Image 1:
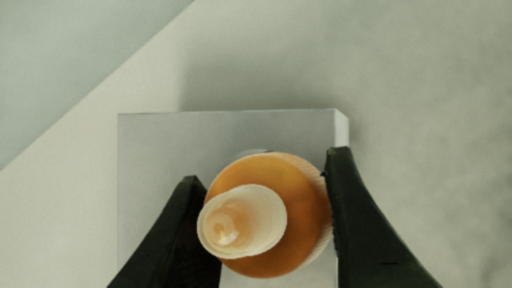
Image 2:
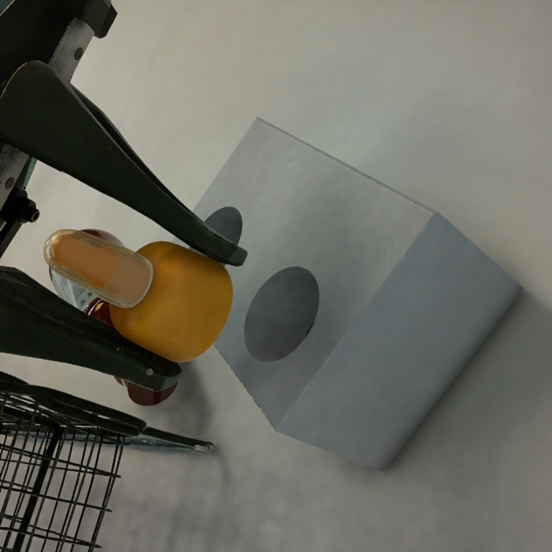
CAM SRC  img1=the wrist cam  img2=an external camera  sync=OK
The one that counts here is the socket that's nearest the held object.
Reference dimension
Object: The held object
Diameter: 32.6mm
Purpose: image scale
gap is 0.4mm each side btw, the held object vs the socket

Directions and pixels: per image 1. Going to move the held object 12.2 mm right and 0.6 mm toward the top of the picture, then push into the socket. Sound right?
No. That move goes the wrong way. Swing the held object's rear end 5° toward the bottom of the picture, pivoting on its leading end. Move the held object 12.2 mm left and 0.6 mm toward the top of the picture. Then guide it straight in.
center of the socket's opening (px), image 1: (258, 199)
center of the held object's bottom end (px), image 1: (276, 211)
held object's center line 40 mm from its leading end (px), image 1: (230, 217)
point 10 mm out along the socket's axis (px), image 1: (250, 202)
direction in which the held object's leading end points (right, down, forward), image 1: [0.27, 0.10, 0.96]
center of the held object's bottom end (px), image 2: (194, 310)
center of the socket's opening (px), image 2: (279, 313)
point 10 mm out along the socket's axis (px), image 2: (258, 301)
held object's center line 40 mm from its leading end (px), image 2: (82, 257)
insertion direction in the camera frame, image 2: [0.68, 0.41, 0.60]
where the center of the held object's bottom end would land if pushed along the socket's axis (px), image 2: (257, 342)
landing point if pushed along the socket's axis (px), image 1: (294, 202)
